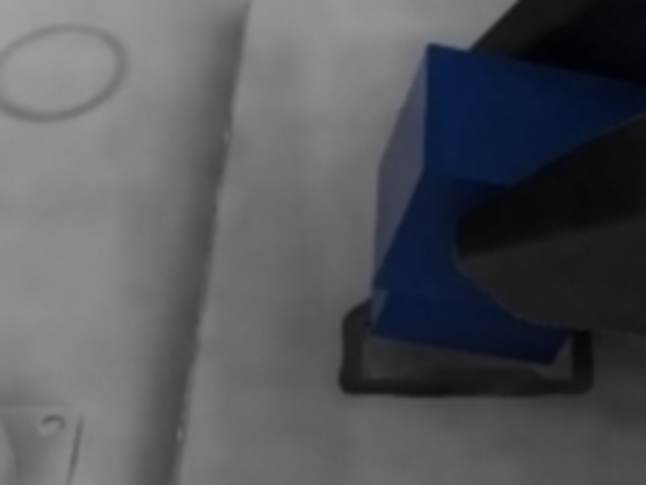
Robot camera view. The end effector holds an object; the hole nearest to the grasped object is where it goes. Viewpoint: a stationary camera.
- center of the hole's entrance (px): (466, 334)
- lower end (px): (461, 311)
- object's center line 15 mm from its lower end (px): (512, 214)
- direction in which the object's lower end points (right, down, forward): [-0.18, 0.54, 0.82]
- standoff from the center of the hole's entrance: 3.2 mm
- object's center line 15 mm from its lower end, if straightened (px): (453, 193)
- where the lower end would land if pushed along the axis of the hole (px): (463, 334)
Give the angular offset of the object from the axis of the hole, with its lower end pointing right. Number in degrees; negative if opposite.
-18
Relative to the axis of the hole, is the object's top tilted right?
yes
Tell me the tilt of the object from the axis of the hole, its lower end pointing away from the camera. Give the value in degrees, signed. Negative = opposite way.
8
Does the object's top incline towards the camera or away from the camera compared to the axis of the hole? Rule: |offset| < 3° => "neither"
towards
